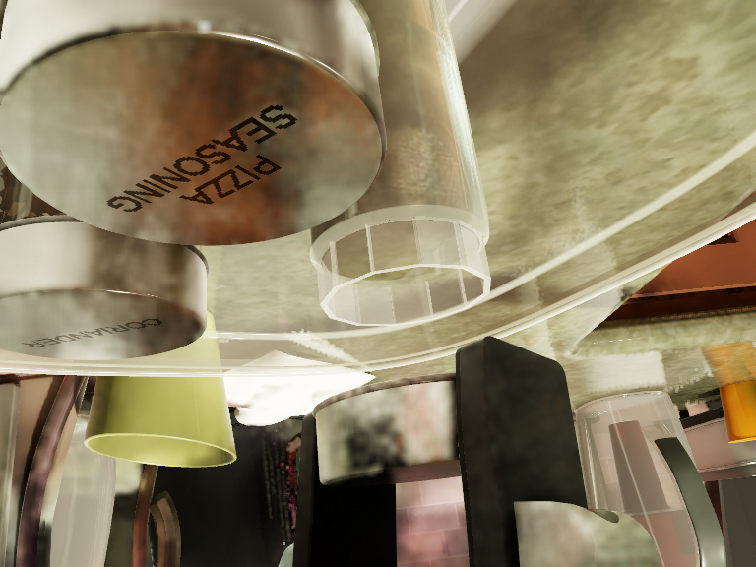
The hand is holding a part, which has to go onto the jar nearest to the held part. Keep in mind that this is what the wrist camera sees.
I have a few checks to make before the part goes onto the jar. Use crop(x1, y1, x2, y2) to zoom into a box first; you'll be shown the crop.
crop(200, 170, 580, 550)
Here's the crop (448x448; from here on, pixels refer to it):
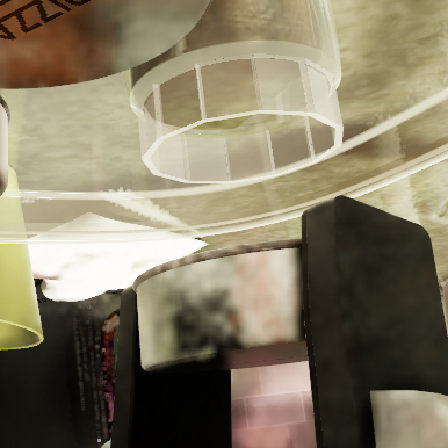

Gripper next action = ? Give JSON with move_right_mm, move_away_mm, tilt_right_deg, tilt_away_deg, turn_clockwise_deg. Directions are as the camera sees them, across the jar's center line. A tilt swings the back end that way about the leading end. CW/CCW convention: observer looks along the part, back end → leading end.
{"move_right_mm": -0.5, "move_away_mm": 2.1, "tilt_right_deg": 1, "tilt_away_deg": 1, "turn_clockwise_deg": 0}
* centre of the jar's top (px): (243, 151)
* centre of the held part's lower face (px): (263, 271)
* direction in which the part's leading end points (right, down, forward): [-0.10, -0.92, 0.38]
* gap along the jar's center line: 22.7 mm
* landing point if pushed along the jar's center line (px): (246, 147)
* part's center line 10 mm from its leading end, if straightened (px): (272, 331)
